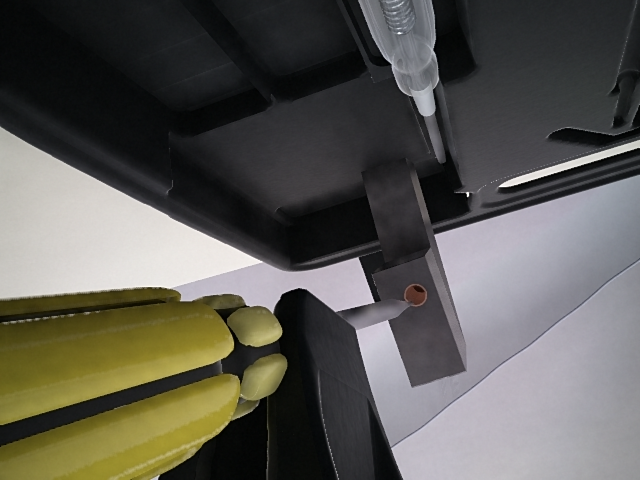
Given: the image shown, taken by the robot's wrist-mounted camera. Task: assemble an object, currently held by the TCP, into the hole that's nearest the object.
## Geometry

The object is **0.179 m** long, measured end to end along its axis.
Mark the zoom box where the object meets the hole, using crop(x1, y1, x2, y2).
crop(350, 240, 450, 340)
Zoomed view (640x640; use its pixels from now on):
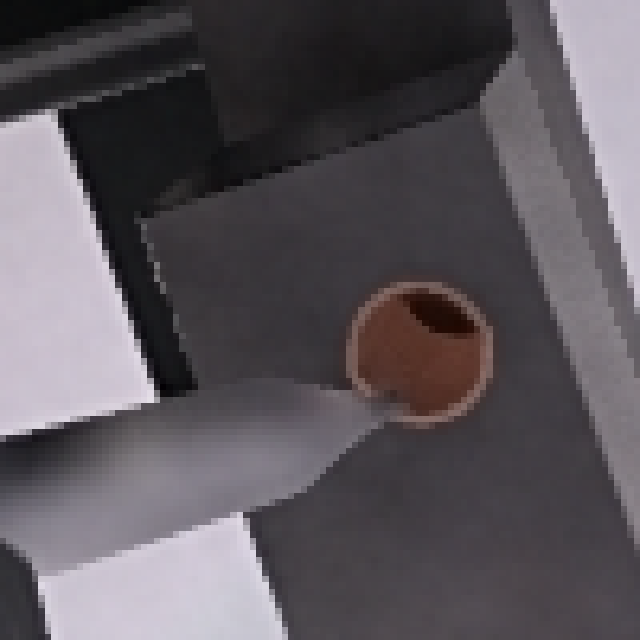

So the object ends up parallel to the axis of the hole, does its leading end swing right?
No

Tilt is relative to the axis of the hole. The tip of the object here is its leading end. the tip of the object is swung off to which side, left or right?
right
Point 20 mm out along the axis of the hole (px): (384, 423)
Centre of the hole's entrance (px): (419, 353)
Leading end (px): (351, 415)

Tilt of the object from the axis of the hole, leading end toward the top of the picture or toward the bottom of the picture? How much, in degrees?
Down, 4°

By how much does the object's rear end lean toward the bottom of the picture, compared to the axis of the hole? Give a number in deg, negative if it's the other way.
-4

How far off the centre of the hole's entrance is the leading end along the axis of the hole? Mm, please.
Unclear when looking along the axis: roughly 0 to 18 mm. A look from the side would help.
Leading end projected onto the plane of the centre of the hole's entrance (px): (362, 394)
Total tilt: 11°
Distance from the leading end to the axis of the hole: 3.2 mm
